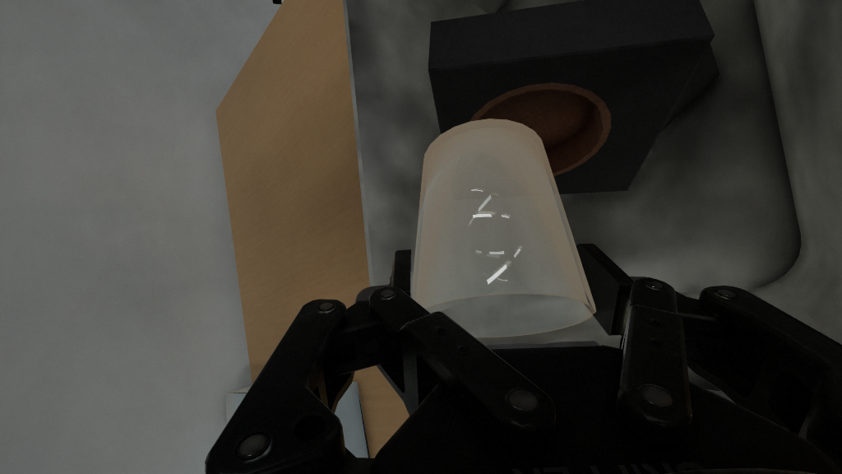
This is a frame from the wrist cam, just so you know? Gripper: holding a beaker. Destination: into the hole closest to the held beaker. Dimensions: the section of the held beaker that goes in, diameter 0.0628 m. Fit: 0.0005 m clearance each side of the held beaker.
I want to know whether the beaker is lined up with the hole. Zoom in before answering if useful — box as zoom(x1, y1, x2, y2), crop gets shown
zoom(320, 0, 730, 410)
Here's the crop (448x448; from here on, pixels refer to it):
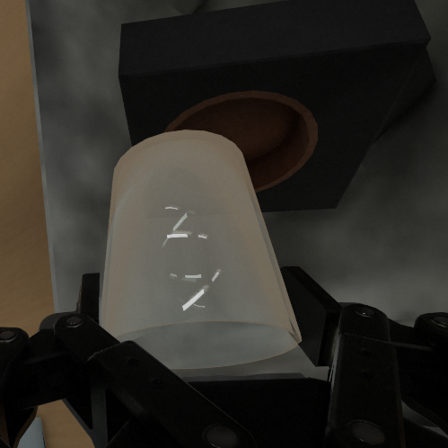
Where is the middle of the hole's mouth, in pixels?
(233, 153)
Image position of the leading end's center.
(177, 176)
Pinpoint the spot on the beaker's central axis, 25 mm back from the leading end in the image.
(182, 223)
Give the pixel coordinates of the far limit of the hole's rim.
(231, 193)
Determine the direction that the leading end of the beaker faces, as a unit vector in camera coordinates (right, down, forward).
[-0.01, -0.90, 0.44]
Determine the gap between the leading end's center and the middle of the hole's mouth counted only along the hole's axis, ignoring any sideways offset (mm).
10.7
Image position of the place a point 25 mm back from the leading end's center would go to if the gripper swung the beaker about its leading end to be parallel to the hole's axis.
(178, 223)
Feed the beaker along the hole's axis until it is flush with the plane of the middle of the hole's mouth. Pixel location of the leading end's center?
(177, 158)
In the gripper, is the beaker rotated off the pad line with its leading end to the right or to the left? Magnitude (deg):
1° right
